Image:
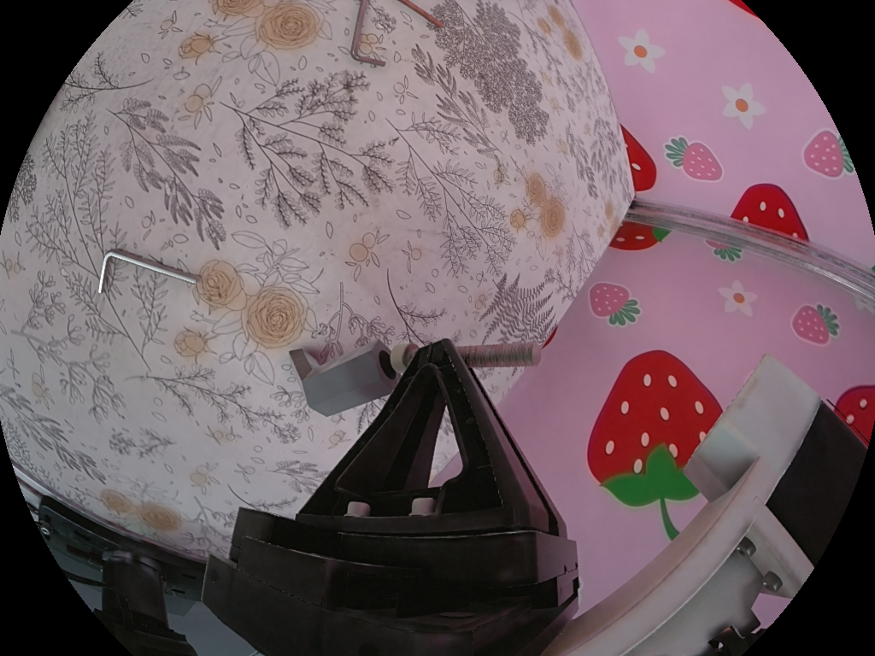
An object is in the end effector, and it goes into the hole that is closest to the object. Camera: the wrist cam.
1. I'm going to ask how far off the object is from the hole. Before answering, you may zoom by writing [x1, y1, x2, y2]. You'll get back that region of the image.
[320, 280, 500, 460]
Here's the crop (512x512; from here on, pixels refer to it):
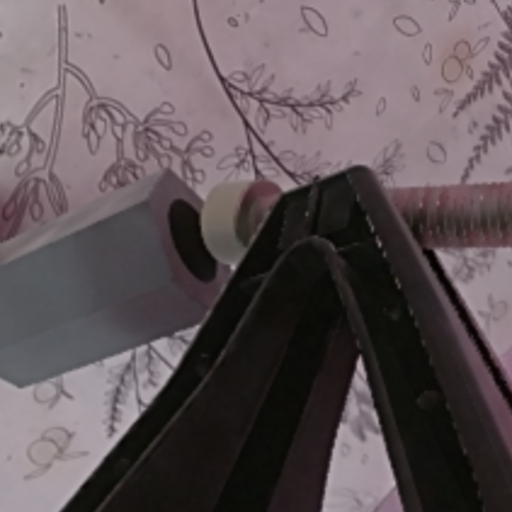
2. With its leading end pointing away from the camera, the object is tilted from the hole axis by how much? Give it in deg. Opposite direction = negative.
25
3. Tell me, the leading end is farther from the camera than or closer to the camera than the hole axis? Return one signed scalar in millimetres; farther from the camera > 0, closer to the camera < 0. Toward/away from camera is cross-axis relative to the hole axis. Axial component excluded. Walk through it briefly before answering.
Leading end at x=228, y=222, hole at x=193, y=240
Gap along the axis ≈ 10.7 mm
Pushed straight in, it lands at x=171, y=246
Its miss has a component of 22.4 px closer to the camera
Scale that way ≈ 2.56 px/mm
Offset = 22.4 / 2.56 = 8.8 mm
Answer: -8.8
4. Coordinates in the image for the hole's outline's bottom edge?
x=211, y=282
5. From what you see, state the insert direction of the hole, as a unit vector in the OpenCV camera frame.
[-0.89, 0.39, 0.23]
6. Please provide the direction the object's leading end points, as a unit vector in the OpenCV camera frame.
[-0.79, 0.08, 0.60]
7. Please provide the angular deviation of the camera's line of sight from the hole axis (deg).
66 deg
